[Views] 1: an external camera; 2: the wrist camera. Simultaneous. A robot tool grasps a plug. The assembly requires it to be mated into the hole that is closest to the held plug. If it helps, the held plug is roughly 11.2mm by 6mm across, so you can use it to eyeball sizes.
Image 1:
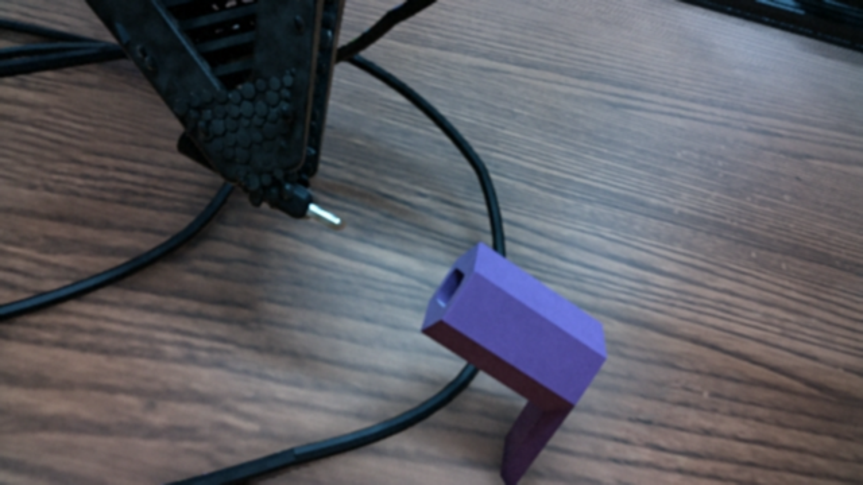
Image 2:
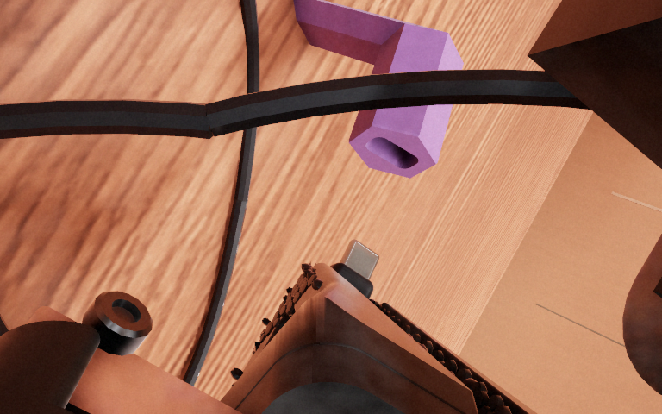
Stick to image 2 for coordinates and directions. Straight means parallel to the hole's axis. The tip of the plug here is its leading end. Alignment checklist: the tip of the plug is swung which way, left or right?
right
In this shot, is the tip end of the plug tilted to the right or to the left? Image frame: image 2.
It's tilted to the right.
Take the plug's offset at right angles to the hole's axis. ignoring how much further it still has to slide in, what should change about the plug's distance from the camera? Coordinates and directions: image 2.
make it closer
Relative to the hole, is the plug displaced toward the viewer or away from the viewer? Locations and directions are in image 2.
Away from the viewer
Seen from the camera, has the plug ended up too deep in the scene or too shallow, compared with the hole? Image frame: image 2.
Too deep
